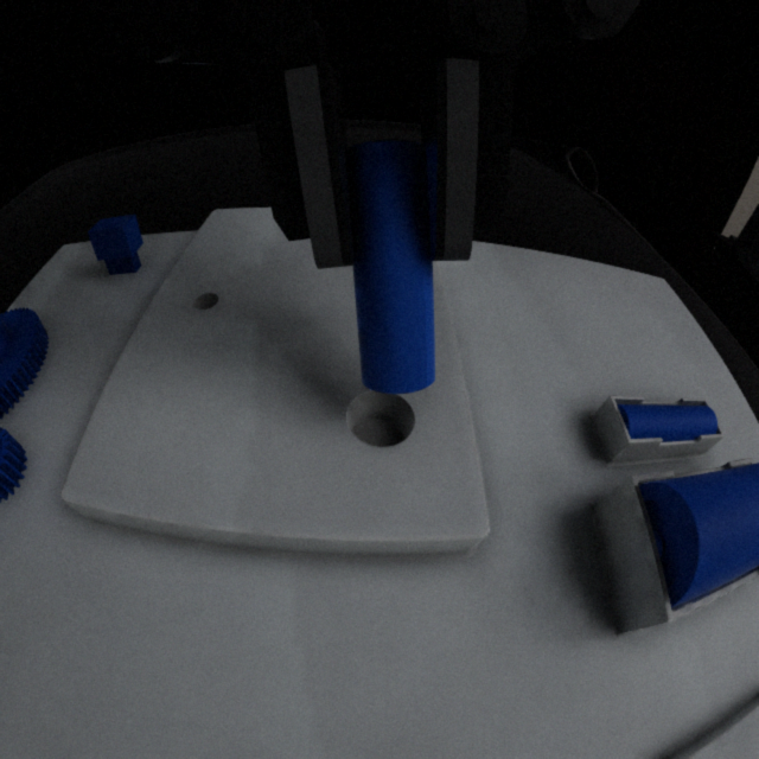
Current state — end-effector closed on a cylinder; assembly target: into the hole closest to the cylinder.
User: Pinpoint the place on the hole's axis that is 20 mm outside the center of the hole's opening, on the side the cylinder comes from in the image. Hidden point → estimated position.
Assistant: (389, 361)
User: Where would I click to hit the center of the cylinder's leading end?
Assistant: (398, 380)
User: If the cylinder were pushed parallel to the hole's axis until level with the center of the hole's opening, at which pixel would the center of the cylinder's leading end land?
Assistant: (391, 416)
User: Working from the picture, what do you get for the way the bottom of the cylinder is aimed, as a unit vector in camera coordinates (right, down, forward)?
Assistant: [0.06, 0.93, 0.36]
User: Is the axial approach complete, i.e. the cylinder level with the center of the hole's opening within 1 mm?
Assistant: No
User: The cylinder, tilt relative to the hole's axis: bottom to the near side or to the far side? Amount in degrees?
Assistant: 28° to the near side
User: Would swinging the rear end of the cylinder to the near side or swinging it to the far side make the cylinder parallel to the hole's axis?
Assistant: Near side
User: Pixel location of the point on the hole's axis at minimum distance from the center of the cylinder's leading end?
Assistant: (386, 380)
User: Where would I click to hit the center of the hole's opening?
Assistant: (380, 416)
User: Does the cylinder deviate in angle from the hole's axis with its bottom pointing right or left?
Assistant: Right
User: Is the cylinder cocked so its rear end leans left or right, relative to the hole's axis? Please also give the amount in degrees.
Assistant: 12° left
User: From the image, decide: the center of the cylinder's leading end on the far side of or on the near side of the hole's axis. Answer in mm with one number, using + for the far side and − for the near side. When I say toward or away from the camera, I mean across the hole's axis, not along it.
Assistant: 0.6
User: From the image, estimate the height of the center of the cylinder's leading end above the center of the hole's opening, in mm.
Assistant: 14.0
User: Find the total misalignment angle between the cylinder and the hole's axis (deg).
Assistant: 30
